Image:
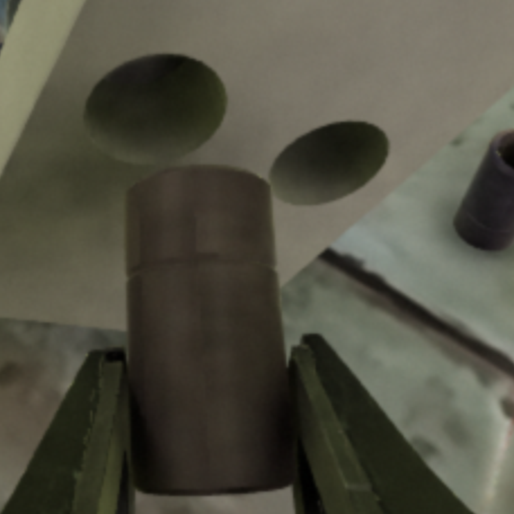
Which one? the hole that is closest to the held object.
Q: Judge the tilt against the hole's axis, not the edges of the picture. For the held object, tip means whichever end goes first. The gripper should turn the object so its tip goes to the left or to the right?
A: So the tip goes to the left.
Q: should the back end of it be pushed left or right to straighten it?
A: right
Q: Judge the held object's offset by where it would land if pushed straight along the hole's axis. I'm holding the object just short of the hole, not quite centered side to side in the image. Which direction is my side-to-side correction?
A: Leftward.
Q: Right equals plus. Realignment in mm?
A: -3.3 mm
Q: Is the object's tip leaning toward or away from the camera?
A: It's leaning toward the camera.
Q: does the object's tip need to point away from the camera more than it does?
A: yes
